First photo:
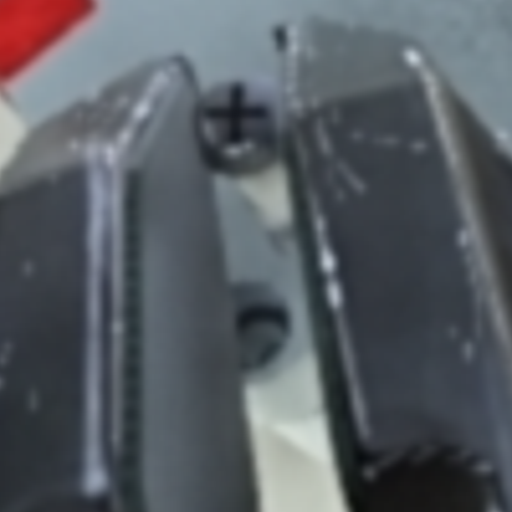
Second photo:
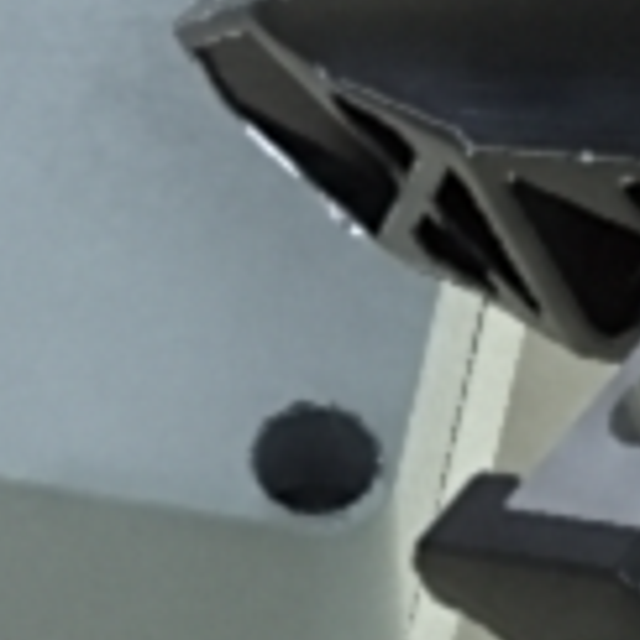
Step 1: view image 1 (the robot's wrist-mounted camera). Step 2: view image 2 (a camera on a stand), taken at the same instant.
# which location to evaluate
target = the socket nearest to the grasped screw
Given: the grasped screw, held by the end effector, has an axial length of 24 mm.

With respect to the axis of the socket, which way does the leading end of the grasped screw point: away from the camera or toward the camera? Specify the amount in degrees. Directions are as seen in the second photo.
Unclear from this view: somewhere between 16° toward and 18° away. A closer look or another angle would help.
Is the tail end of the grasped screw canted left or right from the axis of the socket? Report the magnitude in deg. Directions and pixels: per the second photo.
Unclear from this view: somewhere between 32° left and 2° right. A closer look or another angle would help.
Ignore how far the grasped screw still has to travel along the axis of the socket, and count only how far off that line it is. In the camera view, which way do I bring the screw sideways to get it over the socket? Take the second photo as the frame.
To the left
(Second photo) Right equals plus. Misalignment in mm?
3 mm
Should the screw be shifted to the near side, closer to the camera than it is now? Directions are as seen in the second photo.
Yes
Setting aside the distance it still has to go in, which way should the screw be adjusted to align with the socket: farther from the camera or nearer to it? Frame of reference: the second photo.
Nearer
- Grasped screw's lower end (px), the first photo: (299,238)
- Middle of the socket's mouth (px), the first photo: (245,325)
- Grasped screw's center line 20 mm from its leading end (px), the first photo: (248,136)
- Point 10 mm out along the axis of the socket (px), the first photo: (223,300)
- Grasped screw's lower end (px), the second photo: (365,214)
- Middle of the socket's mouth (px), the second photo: (315,457)
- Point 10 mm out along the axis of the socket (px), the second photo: (314,370)
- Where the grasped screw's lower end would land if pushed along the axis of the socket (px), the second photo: (364,358)
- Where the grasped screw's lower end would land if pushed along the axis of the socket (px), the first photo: (326,285)
